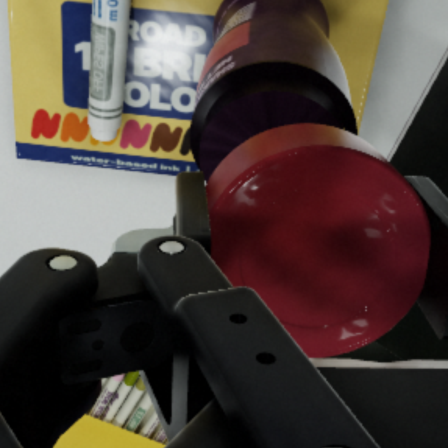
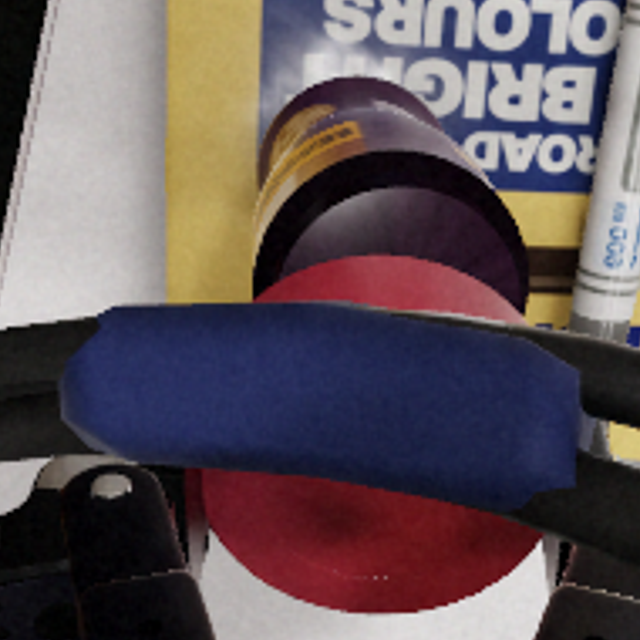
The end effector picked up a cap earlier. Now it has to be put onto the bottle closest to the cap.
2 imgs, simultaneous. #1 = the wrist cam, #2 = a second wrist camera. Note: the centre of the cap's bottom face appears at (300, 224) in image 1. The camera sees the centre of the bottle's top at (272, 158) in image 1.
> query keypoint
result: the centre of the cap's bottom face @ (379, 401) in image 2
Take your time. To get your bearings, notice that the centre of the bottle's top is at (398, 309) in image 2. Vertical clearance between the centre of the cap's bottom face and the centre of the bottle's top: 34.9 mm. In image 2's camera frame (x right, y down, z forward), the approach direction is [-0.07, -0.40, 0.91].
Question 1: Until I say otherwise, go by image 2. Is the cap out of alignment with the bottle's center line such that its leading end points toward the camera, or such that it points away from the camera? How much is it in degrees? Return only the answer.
toward, 13°

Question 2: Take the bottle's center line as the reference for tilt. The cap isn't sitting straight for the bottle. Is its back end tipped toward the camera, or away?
Away
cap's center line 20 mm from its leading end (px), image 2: (378, 490)
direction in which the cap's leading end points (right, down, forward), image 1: [0.01, -0.29, 0.96]
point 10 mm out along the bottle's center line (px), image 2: (404, 328)
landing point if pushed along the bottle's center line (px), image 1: (295, 152)

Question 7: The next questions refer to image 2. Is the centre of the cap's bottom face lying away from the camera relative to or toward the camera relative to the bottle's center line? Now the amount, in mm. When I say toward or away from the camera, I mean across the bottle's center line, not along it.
away, 1 mm
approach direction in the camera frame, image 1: [0.11, -0.52, 0.85]

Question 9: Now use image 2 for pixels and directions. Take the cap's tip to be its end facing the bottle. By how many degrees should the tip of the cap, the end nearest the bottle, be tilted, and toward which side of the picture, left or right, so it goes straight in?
9° to the left

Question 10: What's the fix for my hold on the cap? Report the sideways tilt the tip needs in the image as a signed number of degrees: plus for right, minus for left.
-9°
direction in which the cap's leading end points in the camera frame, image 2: [0.03, -0.62, 0.79]
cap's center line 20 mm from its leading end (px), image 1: (315, 258)
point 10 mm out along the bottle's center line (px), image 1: (272, 176)
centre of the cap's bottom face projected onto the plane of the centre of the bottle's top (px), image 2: (361, 324)

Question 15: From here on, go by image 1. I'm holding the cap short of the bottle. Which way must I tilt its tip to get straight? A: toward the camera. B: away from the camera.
A

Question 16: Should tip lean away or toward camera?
toward

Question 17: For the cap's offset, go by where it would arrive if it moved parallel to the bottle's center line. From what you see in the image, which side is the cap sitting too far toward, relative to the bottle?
The right

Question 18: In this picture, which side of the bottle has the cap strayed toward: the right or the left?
It has strayed toward the right.
